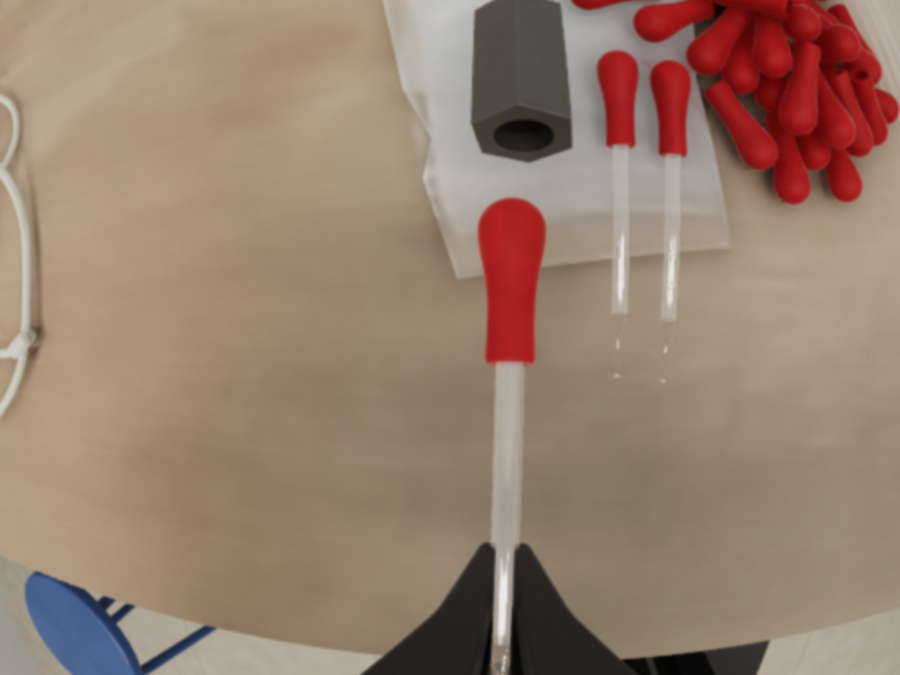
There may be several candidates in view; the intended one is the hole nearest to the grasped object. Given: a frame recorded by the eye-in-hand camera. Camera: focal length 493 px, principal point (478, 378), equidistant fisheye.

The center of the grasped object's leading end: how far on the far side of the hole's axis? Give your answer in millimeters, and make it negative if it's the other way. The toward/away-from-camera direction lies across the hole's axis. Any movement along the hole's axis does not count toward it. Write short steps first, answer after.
Leading end at (512, 200), hole at (523, 136)
Gap along the axis ≈ 24.1 mm
Pushed straight in, it lands at (511, 116)
Its miss has a component of 20.3 px nearer to the camera
Scale that way ≈ 2.13 px/mm
Offset = 20.3 / 2.13 = 9.5 mm
Final answer: -9.5

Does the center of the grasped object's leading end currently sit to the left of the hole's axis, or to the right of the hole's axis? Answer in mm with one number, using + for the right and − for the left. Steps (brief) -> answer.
Leading end at (512, 200), hole at (523, 136)
Gap along the axis ≈ 24.1 mm
Pushed straight in, it lands at (511, 116)
Its miss has a component of 12.1 px to the left
Scale that way ≈ 3.93 px/mm
Offset = 12.1 / 3.93 = 3.1 mm
Final answer: -3.1

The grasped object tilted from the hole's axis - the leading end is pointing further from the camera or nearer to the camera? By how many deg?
0 degrees

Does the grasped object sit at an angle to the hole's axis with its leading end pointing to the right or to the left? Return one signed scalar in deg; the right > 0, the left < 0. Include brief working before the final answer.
Leading end at (512, 200)
50 mm back along its center line: (508, 423)
If it were straight, that would be at (511, 423)
The difference has a component of 2.6 px to the left
At about 4.79 px/mm, that's 2.6 / 4.79 = 0.5 mm
Its rear end leans asin(0.5 / 50) = 1° that way, so its leading end points to the right
Final answer: 1
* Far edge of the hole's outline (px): (523, 151)
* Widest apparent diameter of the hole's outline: 61 px
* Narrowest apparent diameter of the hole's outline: 32 px
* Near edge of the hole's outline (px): (523, 119)
